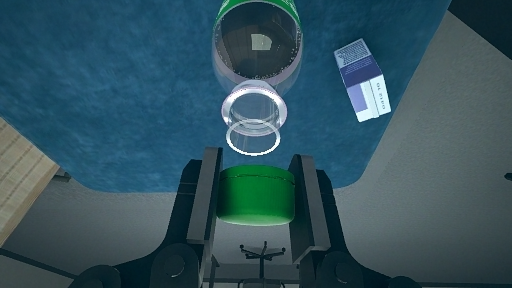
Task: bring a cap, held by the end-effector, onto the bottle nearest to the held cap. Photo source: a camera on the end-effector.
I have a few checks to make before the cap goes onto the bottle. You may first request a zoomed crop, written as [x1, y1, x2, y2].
[180, 90, 350, 260]
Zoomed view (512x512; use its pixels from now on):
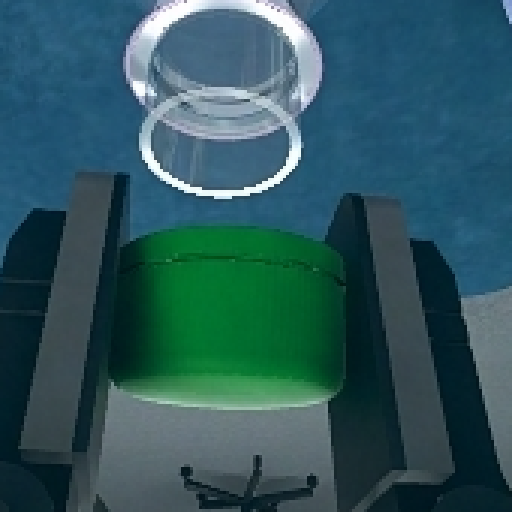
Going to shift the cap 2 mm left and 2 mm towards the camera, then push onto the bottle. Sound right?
No. Swing the cap's rear end 15 deg towards the camera, pivoting on its leading end. Then make that move, and guide it straight on.
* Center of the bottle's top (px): (220, 147)
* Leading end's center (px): (230, 264)
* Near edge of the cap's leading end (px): (233, 224)
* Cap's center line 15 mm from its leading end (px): (226, 377)
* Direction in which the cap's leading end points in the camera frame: [0.03, -0.90, 0.43]
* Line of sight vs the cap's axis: 73 deg
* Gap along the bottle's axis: 20 mm
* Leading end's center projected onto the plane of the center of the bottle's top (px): (233, 154)
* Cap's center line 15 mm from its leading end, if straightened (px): (227, 368)
